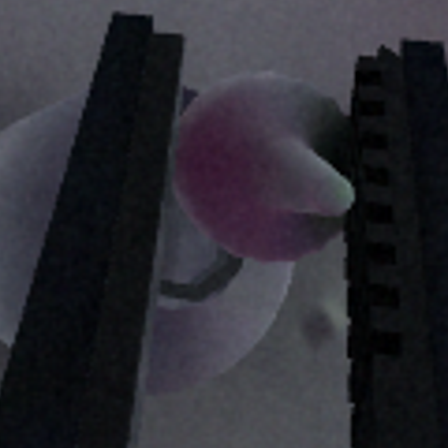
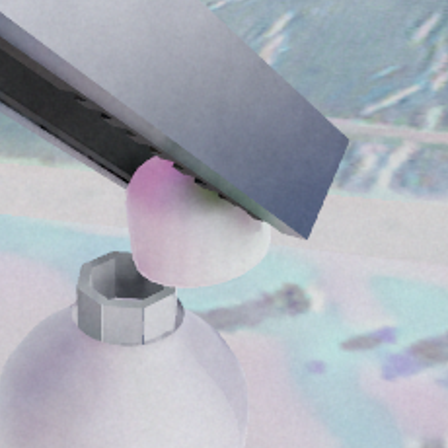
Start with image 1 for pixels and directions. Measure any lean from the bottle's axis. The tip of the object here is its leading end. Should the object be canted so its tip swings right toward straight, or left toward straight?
Left
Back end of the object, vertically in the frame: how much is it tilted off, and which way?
8°, down
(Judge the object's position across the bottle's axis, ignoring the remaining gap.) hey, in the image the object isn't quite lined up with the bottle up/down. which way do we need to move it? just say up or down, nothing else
down
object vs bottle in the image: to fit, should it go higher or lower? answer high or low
low
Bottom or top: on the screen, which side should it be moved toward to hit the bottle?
bottom
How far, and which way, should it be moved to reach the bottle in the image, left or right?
6.1 mm left
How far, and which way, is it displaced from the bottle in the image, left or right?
6.1 mm right
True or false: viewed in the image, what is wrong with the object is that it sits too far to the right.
True
